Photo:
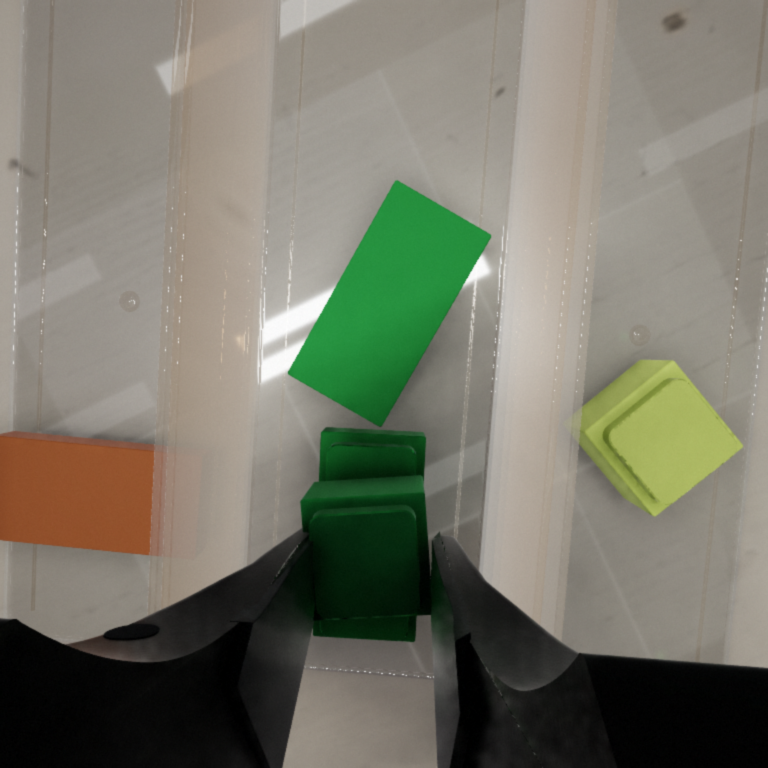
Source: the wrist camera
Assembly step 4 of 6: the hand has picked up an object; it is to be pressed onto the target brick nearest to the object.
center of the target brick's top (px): (367, 544)
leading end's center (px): (371, 532)
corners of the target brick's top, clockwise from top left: (326, 443), (418, 447), (407, 643), (318, 637)
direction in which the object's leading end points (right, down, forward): [0.04, -0.06, 1.00]
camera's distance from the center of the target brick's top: 15.8 cm
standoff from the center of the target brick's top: 1.3 mm
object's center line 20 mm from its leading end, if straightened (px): (367, 559)
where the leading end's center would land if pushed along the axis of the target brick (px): (371, 530)
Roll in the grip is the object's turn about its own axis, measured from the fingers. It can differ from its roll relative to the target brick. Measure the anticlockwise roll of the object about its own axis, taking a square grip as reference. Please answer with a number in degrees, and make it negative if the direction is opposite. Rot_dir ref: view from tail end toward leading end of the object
6
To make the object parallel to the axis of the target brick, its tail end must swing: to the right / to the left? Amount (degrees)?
right, 1 deg
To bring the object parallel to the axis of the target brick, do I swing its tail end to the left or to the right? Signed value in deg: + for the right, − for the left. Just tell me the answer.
1
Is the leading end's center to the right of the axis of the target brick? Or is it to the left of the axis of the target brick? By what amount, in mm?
right, 0.7 mm
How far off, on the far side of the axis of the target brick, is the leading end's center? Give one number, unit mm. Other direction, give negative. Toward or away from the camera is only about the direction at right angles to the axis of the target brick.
-4.3
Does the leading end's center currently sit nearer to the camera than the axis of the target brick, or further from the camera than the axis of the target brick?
nearer
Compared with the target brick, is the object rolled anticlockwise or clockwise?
anticlockwise
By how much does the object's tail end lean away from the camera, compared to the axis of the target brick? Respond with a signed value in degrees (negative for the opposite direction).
0
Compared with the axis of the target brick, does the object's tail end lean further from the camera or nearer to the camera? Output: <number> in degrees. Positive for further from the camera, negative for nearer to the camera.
0
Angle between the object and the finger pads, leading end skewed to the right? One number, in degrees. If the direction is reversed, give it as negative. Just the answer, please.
0
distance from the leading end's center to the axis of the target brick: 4.3 mm
